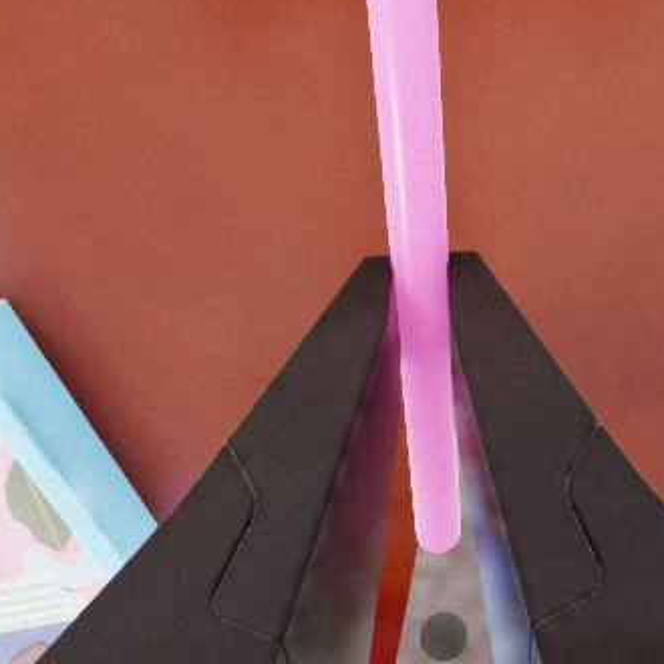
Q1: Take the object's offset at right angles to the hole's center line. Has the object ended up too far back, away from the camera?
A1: Yes

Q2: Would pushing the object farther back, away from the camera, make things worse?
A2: Yes
